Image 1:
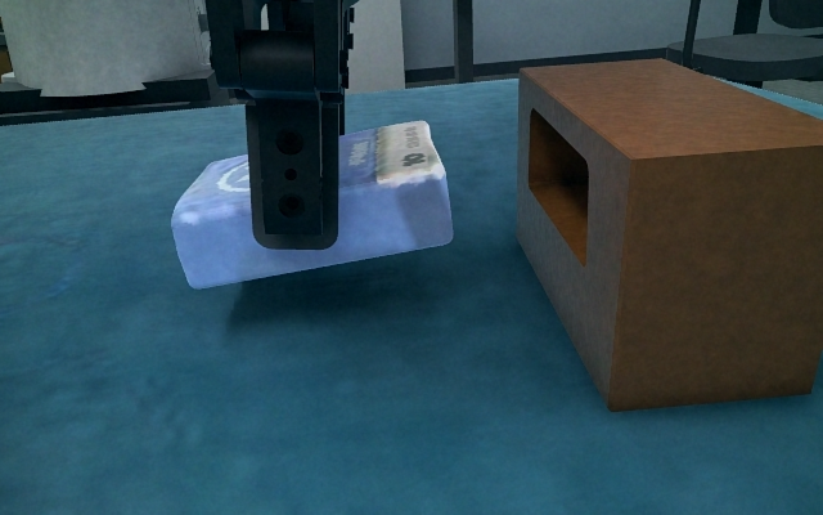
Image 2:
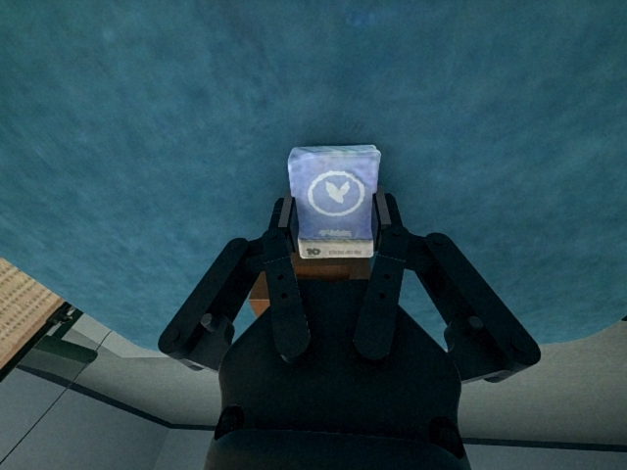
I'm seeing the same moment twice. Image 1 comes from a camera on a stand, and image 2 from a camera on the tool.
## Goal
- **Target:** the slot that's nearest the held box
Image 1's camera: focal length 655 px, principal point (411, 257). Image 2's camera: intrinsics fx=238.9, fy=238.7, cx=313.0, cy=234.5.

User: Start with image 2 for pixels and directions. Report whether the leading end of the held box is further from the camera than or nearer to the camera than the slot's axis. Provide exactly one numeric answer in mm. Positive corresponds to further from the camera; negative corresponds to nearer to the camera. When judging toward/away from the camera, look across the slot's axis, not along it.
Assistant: 0.7

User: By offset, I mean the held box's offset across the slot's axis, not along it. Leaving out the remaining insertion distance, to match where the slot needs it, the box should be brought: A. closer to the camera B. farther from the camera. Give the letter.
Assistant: A

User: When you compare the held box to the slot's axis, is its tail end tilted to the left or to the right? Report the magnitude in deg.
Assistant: right, 2°

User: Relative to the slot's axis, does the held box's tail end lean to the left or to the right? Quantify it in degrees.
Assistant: right, 2°

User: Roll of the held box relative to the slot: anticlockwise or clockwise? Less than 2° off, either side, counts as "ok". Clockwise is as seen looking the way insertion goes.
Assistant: ok

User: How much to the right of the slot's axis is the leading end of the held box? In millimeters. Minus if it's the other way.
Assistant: 18.8

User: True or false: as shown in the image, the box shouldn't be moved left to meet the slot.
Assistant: False

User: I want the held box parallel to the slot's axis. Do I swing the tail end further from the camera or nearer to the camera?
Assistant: nearer

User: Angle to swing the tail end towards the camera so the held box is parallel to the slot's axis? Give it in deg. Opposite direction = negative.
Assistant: 7
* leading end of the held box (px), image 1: (442, 173)
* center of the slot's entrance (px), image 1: (554, 177)
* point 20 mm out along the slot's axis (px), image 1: (482, 183)
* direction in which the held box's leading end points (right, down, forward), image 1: [0.98, -0.19, -0.03]
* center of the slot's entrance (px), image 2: (314, 277)
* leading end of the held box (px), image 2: (335, 250)
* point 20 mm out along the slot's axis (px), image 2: (312, 261)
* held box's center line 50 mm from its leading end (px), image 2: (333, 189)
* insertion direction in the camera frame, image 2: [0.10, 0.75, 0.65]
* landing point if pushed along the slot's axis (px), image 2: (336, 275)
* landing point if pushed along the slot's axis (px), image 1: (537, 166)

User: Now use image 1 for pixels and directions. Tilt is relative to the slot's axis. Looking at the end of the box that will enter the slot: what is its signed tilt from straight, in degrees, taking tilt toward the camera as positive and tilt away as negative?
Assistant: 3°

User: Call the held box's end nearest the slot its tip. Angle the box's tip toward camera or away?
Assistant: away
